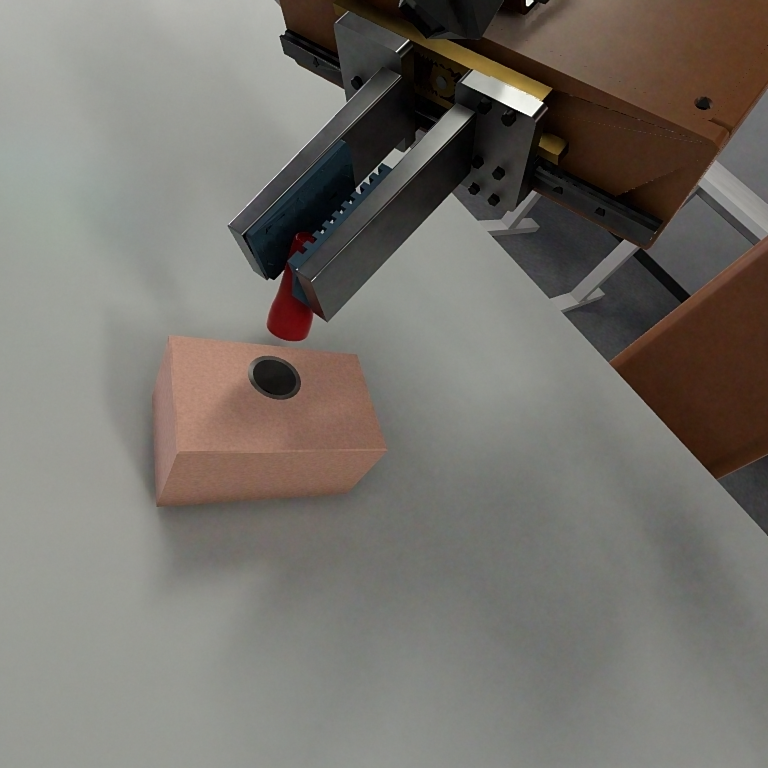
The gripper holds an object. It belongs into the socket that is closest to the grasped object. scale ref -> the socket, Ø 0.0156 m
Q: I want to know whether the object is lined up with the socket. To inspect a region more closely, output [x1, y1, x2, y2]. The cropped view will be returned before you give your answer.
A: [170, 210, 400, 440]
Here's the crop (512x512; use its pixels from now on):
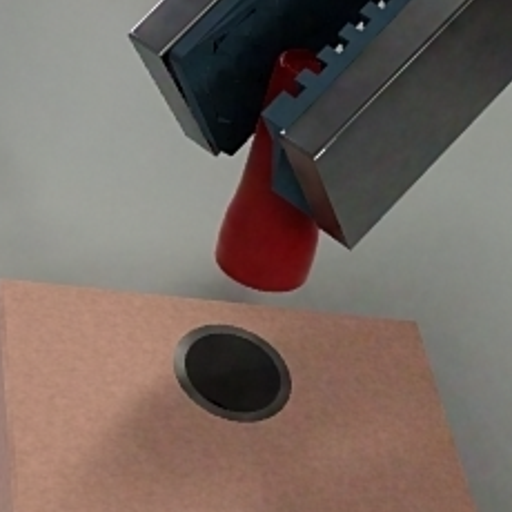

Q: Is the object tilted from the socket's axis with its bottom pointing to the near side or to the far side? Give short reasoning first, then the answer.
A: If it were straight, the object would be seen about 48° from end-on
It's seen about 56° from end-on
Its tail end leans 56 - 48 = 8° to the far side, so its bottom points to the near side
So: Near side

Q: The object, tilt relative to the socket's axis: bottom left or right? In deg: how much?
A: 10 degrees right

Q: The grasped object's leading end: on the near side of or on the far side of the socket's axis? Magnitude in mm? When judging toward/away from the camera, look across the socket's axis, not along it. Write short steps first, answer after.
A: Bottom at (262, 264), socket at (233, 372)
Gap along the axis ≈ 18.6 mm
Pushed straight in, it lands at (222, 340)
Its miss has a component of 22.9 px to the far side
Scale that way ≈ 4.64 px/mm
Offset = 22.9 / 4.64 = 4.9 mm
So: 4.9 mm to the far side
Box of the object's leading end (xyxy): [213, 236, 308, 293]
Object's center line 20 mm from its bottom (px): (293, 147)
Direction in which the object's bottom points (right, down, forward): [-0.33, 0.74, 0.58]
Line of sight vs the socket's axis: 42 degrees
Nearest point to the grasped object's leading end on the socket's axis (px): (274, 296)
